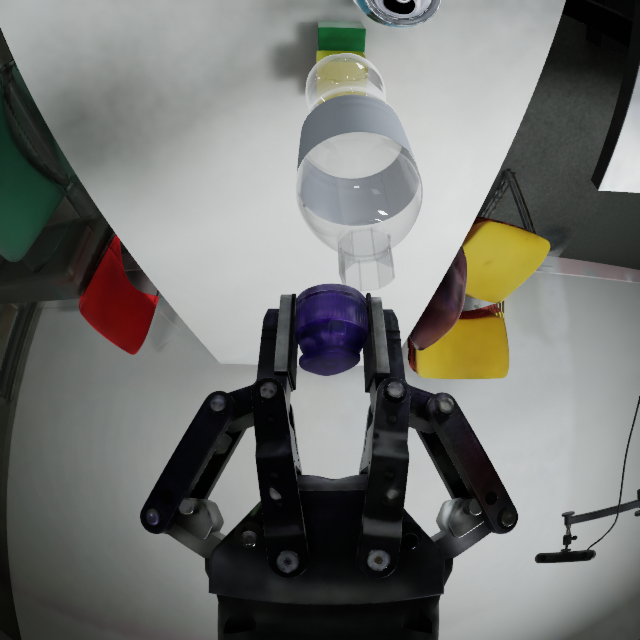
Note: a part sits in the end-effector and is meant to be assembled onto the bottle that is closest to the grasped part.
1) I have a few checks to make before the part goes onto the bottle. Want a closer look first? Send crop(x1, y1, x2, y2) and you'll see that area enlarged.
crop(230, 180, 460, 410)
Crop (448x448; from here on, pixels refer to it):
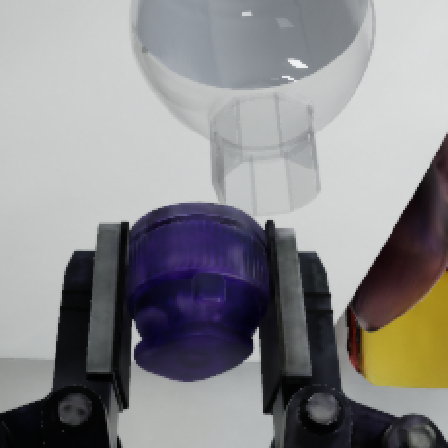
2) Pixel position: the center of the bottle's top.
(268, 187)
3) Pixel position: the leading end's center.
(196, 245)
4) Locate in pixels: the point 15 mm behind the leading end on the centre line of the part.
(196, 303)
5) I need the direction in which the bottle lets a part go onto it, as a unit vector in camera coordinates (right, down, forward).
[0.01, -0.90, 0.44]
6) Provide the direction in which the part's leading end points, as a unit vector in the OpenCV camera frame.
[0.01, -0.85, 0.53]
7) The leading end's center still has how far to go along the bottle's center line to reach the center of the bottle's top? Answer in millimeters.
14 mm
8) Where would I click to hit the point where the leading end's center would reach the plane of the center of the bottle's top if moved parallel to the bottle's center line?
(195, 193)
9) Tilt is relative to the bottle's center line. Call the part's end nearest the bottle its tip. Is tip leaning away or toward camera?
away
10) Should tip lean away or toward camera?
toward
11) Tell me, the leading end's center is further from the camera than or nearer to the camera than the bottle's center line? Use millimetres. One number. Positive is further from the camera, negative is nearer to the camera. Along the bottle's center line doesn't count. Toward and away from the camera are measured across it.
1
